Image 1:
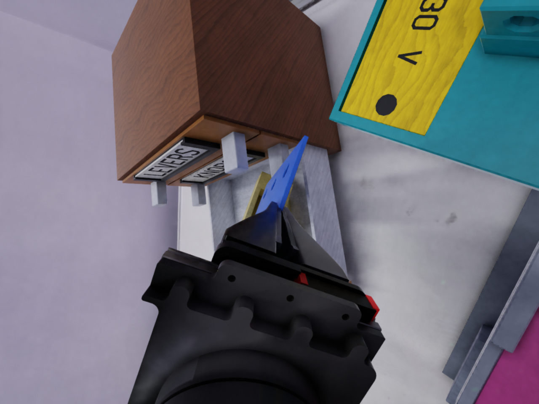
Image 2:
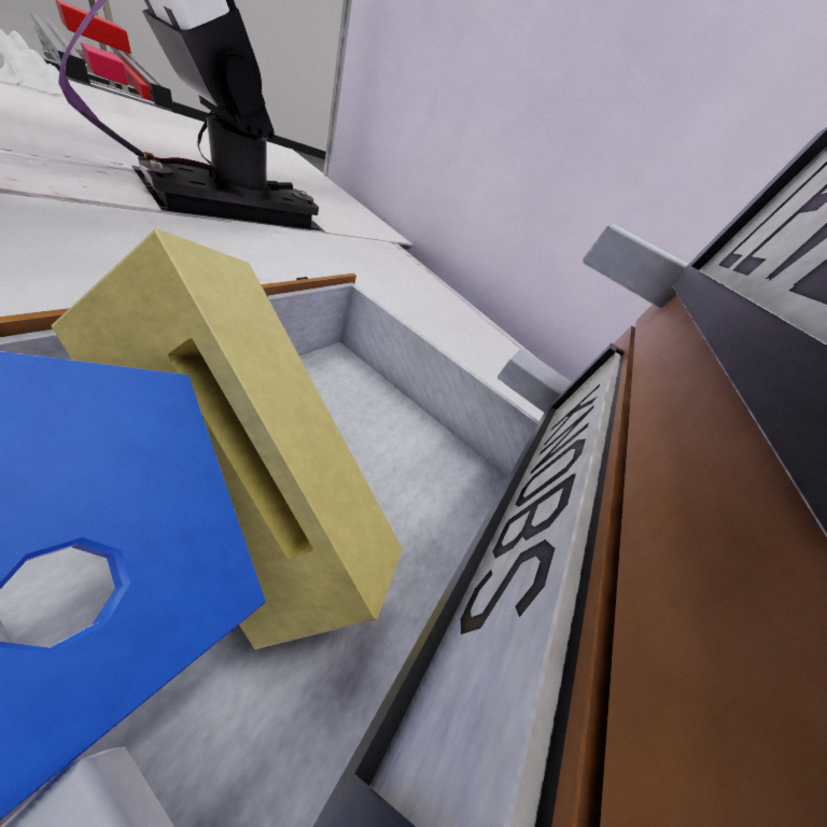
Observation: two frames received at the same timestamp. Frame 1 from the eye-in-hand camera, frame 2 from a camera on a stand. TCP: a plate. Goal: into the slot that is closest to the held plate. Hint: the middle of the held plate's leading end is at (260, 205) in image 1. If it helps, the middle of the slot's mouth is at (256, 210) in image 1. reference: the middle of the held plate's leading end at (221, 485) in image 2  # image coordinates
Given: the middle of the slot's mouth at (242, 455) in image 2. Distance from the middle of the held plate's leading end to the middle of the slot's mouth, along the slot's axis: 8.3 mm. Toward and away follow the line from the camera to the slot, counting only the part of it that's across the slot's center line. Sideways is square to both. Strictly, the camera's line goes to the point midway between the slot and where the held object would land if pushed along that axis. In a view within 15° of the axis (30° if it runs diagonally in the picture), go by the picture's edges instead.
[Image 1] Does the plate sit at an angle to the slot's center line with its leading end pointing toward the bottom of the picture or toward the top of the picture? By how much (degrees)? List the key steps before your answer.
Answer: Leading end at (260, 205)
50 mm back along its center line: (268, 197)
If it were straight, that would be at (273, 187)
The difference has a component of 9.6 px toward the bottom of the picture
At about 0.94 px/mm, that's 9.6 / 0.94 = 10.2 mm
Its back end leans asin(10.2 / 50) = 12° that way, so its leading end points toward the top of the picture
=> 12° up
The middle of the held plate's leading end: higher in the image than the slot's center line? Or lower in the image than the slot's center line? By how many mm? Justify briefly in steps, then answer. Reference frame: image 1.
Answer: Leading end at (260, 205), slot at (256, 210)
Gap along the axis ≈ 8.3 mm
Pushed straight in, it lands at (258, 207)
Its miss has a component of 2.9 px toward the top of the picture
Scale that way ≈ 0.79 px/mm
Offset = 2.9 / 0.79 = 3.7 mm
=> 3.7 mm higher
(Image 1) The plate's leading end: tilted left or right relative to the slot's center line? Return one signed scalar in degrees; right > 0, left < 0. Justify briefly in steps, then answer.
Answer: Leading end at (260, 205)
50 mm back along its center line: (268, 197)
If it were straight, that would be at (273, 187)
The difference has a component of 4.7 px left
At about 0.99 px/mm, that's 4.7 / 0.99 = 4.7 mm
Its back end leans asin(4.7 / 50) = 5° that way, so its leading end points right
=> 5
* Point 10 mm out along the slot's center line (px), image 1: (259, 207)
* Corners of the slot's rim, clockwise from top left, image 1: (260, 188), (267, 191), (252, 234), (245, 231)
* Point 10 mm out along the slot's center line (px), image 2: (206, 471)
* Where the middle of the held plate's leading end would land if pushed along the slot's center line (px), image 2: (249, 469)
